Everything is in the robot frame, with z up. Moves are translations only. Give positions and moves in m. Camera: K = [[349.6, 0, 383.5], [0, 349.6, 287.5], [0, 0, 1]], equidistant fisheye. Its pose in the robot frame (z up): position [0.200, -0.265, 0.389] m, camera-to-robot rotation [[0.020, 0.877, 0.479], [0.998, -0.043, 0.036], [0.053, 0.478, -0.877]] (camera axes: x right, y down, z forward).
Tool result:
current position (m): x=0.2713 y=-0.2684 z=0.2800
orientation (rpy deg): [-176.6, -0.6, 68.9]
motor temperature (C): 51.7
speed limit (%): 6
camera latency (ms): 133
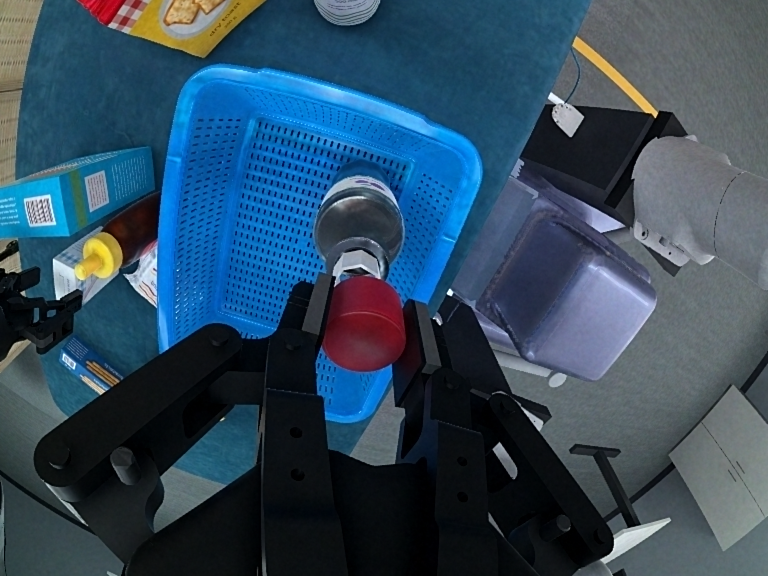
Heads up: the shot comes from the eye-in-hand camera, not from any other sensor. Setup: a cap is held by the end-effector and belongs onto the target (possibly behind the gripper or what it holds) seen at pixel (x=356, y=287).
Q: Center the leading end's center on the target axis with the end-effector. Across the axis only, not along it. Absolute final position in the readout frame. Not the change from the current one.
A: x=0.2787 y=-0.2721 z=0.2800
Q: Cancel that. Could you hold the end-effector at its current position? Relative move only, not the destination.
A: x=0.0000 y=0.0000 z=0.0000
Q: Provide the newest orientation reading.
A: [-176.6, -0.6, 68.9]
